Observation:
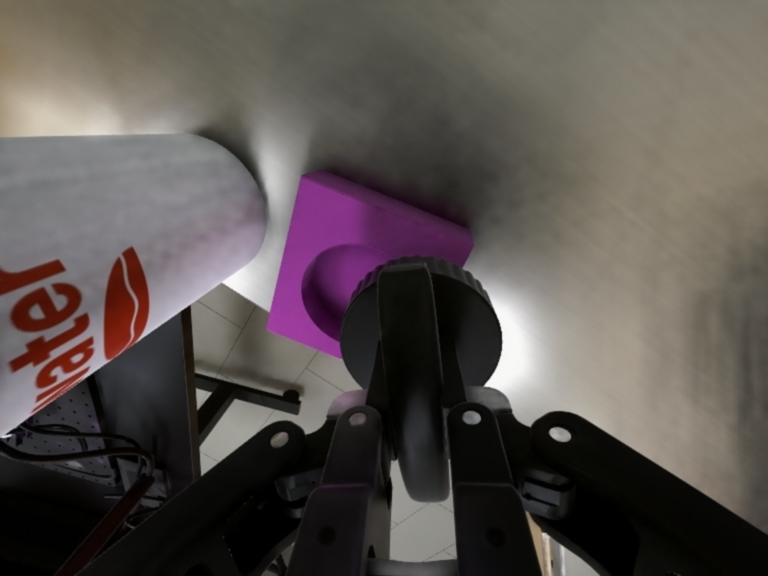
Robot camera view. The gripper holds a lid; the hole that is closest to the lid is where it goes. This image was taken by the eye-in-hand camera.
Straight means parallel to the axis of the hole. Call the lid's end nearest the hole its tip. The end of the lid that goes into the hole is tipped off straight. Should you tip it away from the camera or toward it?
toward
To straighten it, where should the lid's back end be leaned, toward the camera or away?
It should be leaned away from the camera.
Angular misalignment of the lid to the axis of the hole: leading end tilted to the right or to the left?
Left
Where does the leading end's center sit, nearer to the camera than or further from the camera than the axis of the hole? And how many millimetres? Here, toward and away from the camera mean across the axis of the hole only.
18.1 mm nearer
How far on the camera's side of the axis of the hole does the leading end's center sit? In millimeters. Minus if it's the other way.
18.1
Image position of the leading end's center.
[418, 323]
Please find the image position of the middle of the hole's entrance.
[357, 299]
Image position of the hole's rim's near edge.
[371, 245]
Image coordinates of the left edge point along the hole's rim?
[301, 281]
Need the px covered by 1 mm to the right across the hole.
1.7
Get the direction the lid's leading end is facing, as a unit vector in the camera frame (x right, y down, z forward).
[0.09, -0.38, 0.92]
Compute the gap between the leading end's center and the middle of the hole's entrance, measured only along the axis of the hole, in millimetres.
35.1
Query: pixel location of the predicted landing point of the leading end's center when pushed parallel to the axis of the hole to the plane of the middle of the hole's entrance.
[422, 291]
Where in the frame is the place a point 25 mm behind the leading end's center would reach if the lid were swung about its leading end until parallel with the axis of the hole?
[414, 355]
